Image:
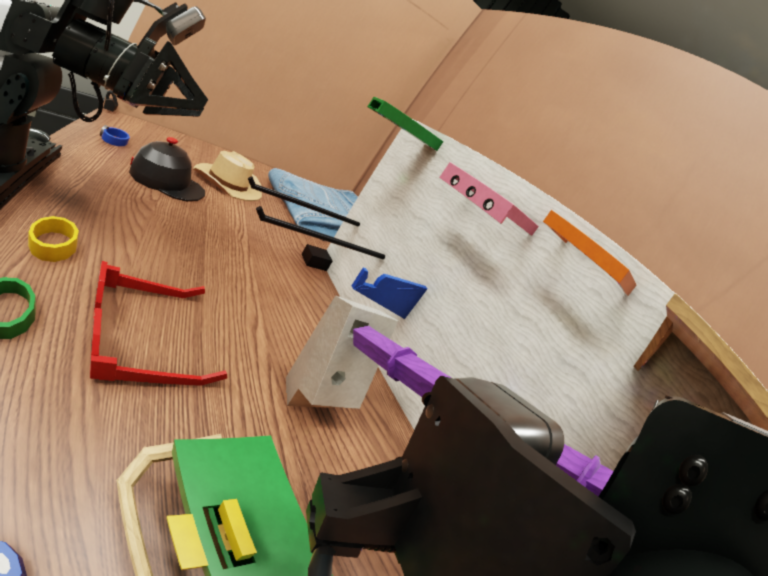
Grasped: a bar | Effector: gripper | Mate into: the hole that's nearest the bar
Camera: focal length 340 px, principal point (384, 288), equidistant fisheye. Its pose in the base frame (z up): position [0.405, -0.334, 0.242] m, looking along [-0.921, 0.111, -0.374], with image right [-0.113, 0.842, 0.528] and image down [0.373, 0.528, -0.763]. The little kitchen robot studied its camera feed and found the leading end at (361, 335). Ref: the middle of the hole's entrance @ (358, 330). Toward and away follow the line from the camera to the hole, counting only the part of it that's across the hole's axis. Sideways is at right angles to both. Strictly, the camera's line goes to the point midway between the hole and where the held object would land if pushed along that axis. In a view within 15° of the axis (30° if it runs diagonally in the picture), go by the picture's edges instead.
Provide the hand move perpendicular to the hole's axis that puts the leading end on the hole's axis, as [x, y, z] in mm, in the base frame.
[-2.4, 2.2, 1.4]

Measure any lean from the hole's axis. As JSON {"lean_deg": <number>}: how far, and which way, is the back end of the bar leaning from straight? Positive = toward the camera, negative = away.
{"lean_deg": 4}

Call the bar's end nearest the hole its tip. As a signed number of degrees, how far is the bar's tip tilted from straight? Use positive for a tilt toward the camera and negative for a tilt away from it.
-4°

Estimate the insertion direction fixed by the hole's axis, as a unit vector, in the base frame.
[-0.73, -0.56, -0.39]

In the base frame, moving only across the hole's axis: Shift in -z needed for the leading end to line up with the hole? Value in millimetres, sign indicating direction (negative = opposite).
-1.4

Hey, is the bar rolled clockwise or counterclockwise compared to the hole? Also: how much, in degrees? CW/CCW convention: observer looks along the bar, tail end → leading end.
Counterclockwise, 26°

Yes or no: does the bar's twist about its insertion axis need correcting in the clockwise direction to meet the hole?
Yes

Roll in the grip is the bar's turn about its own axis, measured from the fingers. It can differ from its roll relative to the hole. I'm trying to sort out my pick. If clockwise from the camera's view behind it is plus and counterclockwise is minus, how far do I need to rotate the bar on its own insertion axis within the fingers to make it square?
22°

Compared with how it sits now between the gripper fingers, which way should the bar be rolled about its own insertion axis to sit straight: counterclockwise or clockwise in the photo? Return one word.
clockwise

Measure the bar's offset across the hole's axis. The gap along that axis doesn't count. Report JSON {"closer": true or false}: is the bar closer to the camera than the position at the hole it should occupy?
{"closer": true}

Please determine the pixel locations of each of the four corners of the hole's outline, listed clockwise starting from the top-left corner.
(355, 319), (369, 323), (362, 340), (347, 336)

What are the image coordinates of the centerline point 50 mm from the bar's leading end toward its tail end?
(397, 361)

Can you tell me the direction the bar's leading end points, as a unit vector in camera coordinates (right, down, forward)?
[-0.55, -0.24, 0.80]

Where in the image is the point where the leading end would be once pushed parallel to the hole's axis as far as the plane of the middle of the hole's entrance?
(355, 331)

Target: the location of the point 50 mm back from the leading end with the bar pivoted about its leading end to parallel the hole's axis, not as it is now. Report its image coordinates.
(401, 362)
